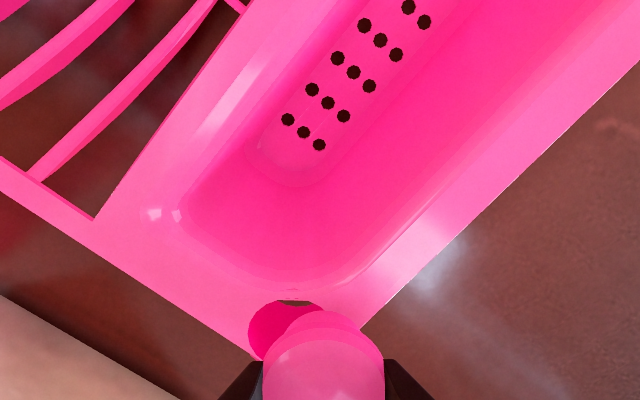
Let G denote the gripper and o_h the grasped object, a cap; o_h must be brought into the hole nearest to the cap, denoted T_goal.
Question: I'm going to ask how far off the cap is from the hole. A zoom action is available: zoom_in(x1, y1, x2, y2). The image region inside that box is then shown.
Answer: zoom_in(180, 170, 410, 400)
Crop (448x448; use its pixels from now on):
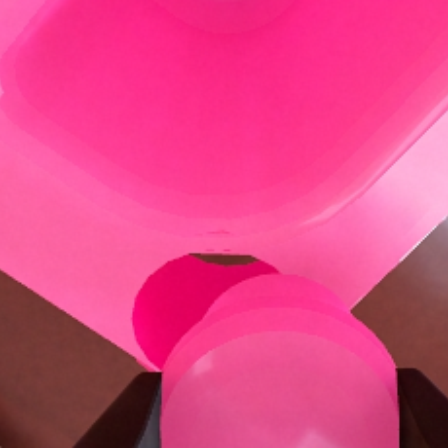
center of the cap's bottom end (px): (278, 350)
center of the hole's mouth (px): (218, 321)
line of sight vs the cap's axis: 29.1°
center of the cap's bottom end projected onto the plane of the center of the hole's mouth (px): (278, 323)
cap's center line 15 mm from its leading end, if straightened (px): (279, 433)

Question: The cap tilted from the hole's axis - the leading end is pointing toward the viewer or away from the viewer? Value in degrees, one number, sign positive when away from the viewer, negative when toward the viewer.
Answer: 9.5

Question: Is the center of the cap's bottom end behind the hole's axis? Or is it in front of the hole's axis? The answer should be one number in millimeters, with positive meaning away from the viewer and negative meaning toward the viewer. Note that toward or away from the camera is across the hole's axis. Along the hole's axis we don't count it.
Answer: 0
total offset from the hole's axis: 8 mm
